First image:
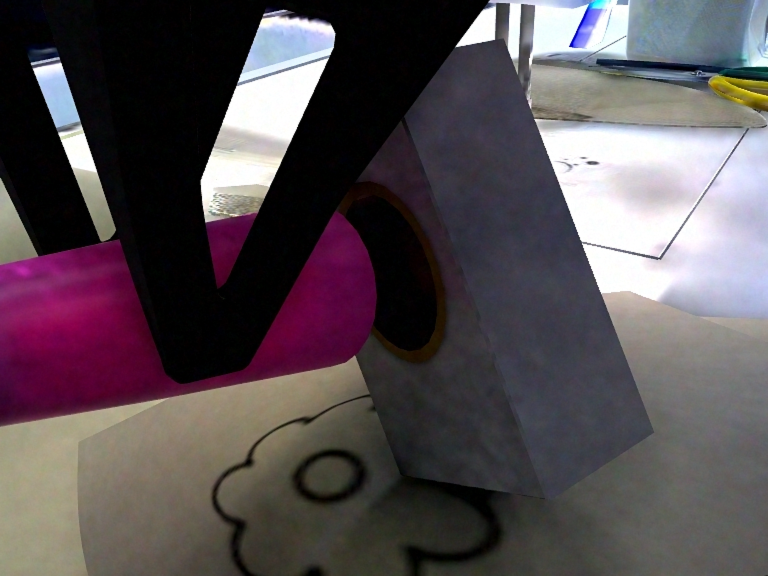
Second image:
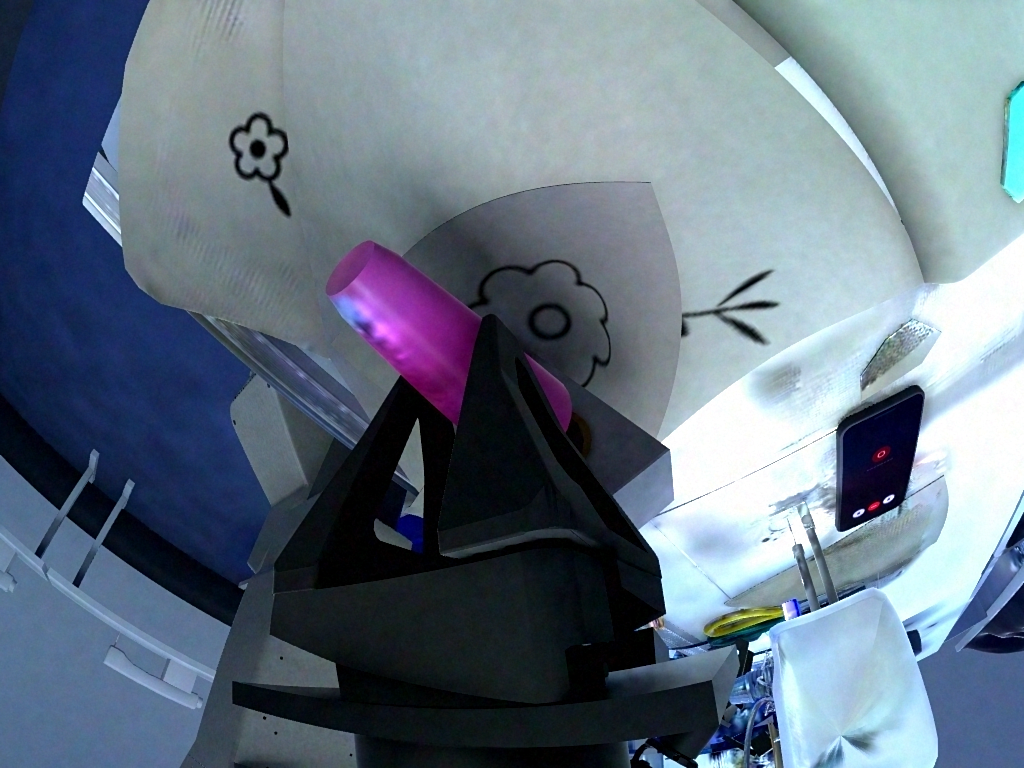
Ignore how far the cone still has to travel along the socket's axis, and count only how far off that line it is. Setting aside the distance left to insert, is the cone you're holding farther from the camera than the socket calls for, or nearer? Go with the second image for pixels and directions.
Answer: Nearer
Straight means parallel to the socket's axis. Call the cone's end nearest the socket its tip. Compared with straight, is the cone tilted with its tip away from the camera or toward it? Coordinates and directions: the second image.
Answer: It's tilted with its tip away from the camera.
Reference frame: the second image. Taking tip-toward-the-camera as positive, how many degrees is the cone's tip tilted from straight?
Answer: -11 degrees
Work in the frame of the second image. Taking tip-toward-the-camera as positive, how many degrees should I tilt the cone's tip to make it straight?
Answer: 11 degrees
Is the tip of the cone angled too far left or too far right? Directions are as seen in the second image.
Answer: Too far right
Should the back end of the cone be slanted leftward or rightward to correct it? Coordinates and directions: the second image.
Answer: It should be slanted rightward.
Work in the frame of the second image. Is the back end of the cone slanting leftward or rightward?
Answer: It slants leftward.
